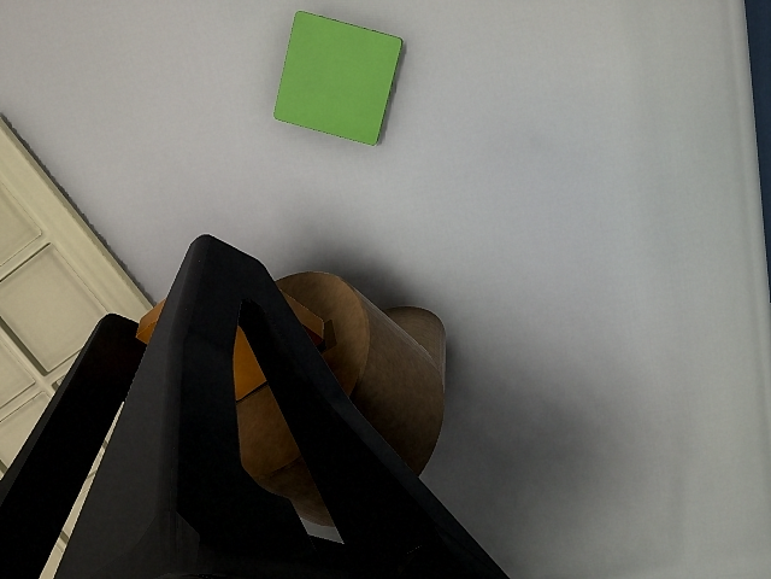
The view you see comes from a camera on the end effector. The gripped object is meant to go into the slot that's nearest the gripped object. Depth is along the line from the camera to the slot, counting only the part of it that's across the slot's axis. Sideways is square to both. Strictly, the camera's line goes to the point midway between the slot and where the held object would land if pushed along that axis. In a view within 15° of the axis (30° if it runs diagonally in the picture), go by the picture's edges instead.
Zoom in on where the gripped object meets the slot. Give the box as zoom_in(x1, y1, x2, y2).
zoom_in(180, 240, 440, 500)
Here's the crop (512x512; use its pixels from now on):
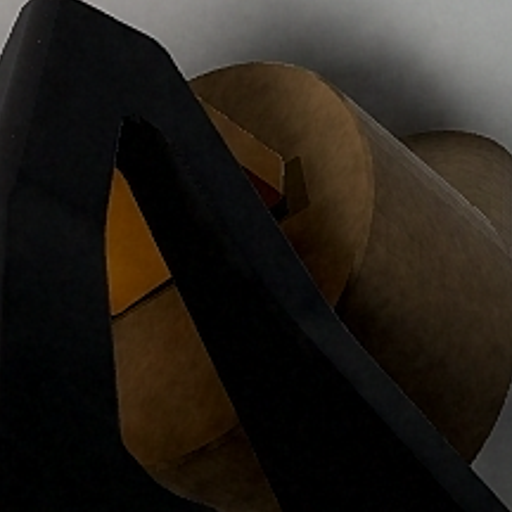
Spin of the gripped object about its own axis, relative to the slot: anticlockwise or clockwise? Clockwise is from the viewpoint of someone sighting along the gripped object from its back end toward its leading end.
Clockwise
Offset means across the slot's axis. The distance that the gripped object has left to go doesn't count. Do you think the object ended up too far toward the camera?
Yes
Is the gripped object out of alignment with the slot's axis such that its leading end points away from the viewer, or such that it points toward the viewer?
Toward
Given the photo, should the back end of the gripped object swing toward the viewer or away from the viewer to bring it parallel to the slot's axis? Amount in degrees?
Toward, 12°
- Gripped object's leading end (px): (198, 242)
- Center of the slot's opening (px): (183, 253)
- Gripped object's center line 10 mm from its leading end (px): (123, 192)
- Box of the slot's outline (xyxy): [84, 171, 288, 334]
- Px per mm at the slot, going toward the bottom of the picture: 9.7
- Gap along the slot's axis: 2.9 mm
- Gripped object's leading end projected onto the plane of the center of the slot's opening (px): (216, 254)
